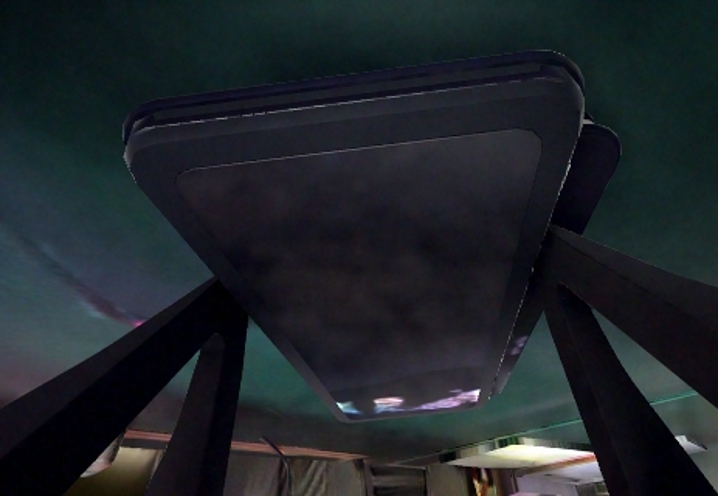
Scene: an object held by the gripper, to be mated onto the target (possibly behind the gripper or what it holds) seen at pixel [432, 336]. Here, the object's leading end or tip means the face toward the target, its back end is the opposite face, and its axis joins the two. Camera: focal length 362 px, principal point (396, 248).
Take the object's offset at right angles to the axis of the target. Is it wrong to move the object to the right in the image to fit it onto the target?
No
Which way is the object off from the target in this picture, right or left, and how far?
Left, 12 mm
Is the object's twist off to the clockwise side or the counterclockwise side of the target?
counterclockwise
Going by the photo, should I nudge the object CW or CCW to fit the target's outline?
Nudge it 2° CW.
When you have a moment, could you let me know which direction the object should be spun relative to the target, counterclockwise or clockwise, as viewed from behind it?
Clockwise
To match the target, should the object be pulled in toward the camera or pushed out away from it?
Pushed out
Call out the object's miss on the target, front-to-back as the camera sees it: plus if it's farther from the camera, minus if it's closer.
-16 mm
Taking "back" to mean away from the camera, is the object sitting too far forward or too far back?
too far forward
